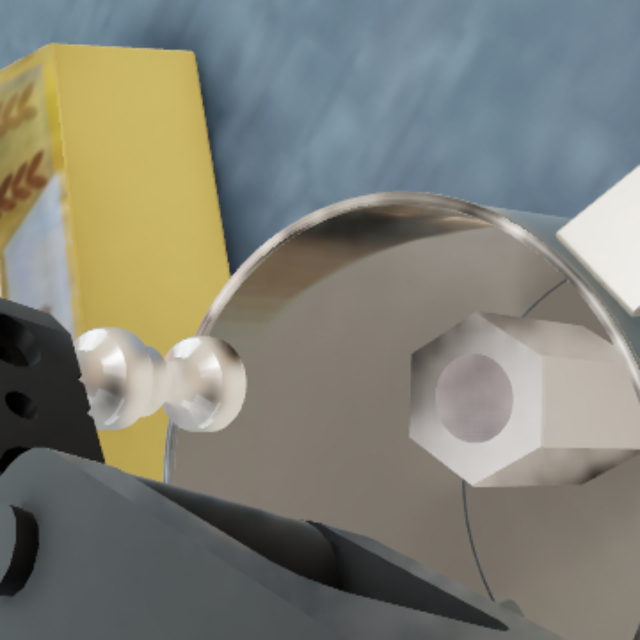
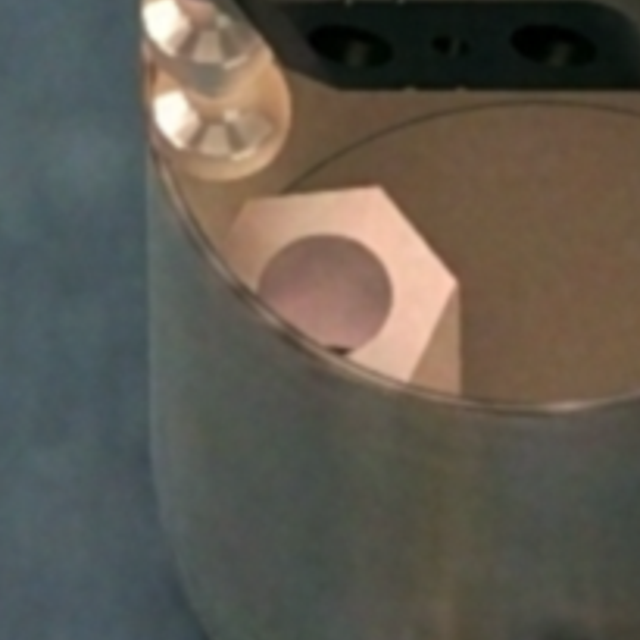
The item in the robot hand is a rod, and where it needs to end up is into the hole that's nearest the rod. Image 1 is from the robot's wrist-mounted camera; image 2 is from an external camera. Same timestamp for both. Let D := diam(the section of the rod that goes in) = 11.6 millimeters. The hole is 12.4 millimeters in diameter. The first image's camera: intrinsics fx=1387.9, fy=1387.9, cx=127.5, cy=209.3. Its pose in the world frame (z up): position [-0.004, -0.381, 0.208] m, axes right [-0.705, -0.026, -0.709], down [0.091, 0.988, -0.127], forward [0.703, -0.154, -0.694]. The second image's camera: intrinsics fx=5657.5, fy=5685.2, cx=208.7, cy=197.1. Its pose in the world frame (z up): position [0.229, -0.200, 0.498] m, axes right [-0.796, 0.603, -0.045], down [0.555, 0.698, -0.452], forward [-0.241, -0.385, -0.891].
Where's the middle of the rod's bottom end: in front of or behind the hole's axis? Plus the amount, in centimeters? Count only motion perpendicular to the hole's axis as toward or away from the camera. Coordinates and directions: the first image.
behind, 0.92 cm
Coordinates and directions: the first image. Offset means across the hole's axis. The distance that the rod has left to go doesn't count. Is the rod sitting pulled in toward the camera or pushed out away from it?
Pushed out away from the camera, 9.2 mm.
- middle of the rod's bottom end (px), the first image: (213, 384)
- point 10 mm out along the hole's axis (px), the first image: (433, 395)
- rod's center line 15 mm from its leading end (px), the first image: (127, 380)
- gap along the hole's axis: 4.43 cm
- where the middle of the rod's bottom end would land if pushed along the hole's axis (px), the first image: (417, 396)
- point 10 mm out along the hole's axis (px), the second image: (321, 246)
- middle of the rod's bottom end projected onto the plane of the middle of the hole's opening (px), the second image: (242, 351)
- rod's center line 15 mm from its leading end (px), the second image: (214, 37)
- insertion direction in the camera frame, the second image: [0.05, 0.45, 0.89]
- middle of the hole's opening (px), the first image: (473, 398)
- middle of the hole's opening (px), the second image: (324, 295)
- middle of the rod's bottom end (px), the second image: (221, 123)
